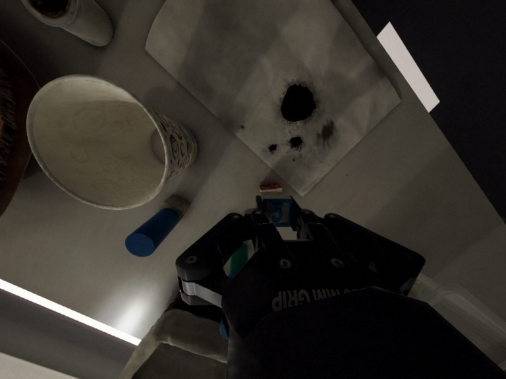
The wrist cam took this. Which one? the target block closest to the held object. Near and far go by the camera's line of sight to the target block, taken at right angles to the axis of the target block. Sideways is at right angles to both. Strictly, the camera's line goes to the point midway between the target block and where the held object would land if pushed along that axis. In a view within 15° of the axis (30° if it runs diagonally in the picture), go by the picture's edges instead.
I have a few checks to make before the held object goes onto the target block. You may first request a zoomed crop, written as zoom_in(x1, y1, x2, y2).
zoom_in(240, 140, 340, 240)
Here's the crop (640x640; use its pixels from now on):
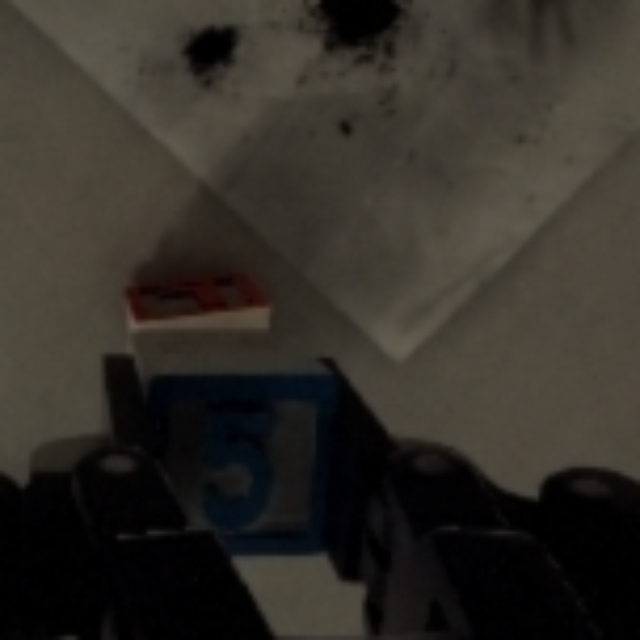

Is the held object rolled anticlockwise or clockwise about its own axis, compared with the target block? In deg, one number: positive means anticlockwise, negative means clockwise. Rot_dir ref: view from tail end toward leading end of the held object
-8

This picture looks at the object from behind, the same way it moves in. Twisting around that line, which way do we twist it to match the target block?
Counterclockwise.

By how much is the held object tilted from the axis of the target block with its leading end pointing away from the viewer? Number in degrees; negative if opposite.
+5

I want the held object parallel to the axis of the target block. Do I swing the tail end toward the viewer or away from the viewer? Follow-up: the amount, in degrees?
5° away

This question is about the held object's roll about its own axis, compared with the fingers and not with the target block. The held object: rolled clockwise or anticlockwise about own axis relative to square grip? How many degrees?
0°

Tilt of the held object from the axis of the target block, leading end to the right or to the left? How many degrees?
3° left

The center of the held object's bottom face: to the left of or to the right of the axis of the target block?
Left

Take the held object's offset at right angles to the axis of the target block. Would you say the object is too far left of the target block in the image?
Yes

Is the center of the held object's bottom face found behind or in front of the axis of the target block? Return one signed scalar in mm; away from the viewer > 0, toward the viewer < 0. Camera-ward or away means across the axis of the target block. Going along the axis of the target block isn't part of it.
-7.8

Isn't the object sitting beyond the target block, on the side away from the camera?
No
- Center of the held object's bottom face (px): [205, 408]
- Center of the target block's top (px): [208, 380]
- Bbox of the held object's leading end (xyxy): [124, 329, 288, 486]
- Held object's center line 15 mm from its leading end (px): [221, 434]
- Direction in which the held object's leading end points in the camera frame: [-0.05, -0.20, 0.98]
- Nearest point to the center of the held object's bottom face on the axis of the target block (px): [234, 437]
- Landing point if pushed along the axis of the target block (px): [183, 354]
